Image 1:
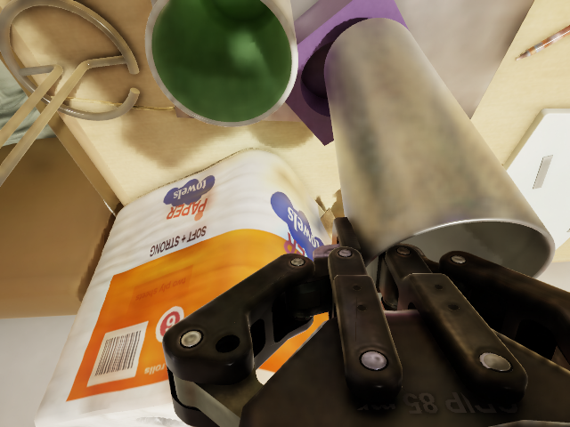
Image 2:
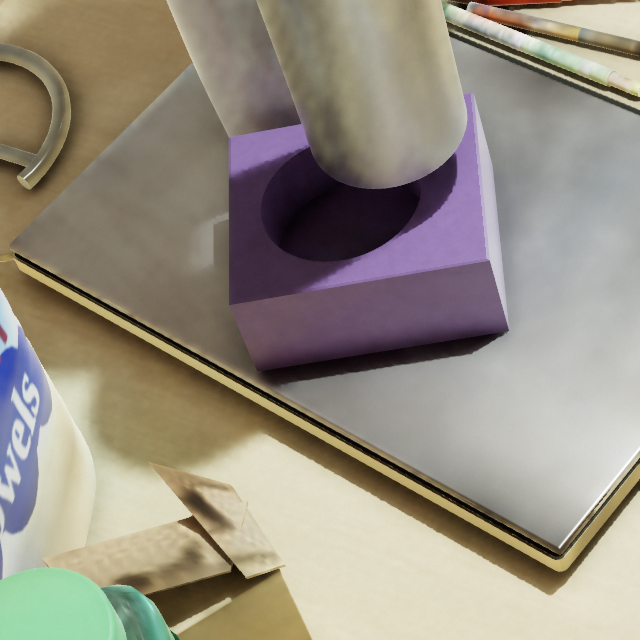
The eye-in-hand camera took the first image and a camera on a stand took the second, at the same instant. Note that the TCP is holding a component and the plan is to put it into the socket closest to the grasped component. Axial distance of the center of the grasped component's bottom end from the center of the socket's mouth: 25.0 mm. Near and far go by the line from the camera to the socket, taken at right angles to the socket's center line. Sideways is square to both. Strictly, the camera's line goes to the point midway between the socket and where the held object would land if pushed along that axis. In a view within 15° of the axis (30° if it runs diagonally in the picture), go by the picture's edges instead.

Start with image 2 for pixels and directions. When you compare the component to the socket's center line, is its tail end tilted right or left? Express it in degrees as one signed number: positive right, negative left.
0
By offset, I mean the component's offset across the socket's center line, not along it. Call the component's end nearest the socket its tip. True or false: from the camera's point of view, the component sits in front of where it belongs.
False
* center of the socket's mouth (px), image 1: x=341, y=81
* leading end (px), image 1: x=368, y=65
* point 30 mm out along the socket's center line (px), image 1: x=346, y=99
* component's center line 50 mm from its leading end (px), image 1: x=381, y=99
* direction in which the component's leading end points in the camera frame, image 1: [-0.02, -0.76, 0.65]
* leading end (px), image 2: x=389, y=130
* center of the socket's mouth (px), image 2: x=340, y=197
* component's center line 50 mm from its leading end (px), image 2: x=366, y=52
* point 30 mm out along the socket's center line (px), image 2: x=325, y=153
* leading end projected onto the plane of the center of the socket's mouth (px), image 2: x=400, y=167
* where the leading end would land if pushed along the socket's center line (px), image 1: x=363, y=51
